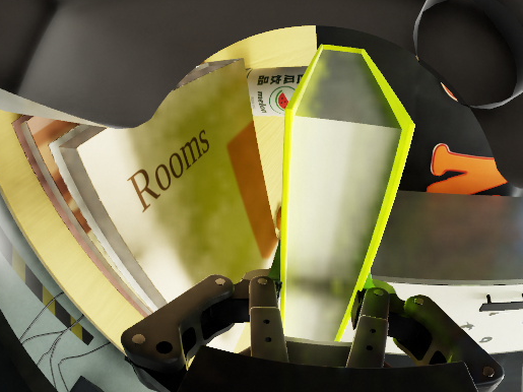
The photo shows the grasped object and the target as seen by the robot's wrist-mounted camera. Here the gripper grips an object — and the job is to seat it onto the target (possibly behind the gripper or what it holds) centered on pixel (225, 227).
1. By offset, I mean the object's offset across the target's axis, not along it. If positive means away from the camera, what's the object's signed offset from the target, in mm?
+8.3 mm
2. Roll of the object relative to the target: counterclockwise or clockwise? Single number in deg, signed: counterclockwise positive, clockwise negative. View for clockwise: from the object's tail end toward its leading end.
-1
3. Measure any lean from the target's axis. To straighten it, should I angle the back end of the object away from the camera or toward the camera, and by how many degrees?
Toward the camera, 13 degrees
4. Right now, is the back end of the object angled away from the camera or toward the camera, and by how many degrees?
Away from the camera, 13 degrees
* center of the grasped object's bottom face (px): (298, 215)
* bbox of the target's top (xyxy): [75, 57, 280, 366]
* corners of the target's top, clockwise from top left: (75, 147), (244, 57), (280, 249), (226, 366)
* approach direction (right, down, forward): [-0.97, -0.06, 0.25]
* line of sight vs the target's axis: 60°
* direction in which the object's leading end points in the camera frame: [-0.99, -0.12, 0.04]
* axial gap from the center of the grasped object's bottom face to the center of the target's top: 58.7 mm
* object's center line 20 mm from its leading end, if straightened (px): (323, 218)
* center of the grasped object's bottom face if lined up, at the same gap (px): (292, 239)
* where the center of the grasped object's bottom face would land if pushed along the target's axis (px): (234, 206)
